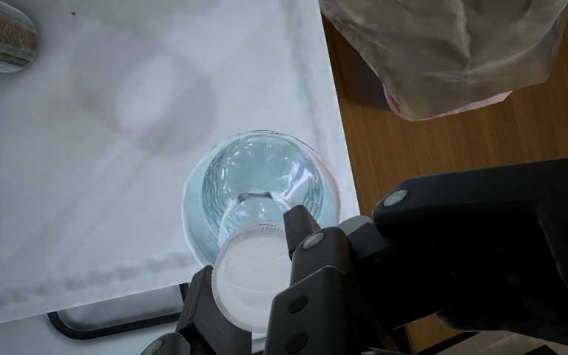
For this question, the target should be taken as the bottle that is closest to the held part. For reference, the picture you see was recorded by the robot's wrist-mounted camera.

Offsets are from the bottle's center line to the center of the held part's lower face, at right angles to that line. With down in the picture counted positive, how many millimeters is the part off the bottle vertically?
8 mm
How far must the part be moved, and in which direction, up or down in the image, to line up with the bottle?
8 mm up
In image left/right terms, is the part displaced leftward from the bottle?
No
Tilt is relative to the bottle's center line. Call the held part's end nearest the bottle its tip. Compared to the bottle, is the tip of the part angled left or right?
Right.
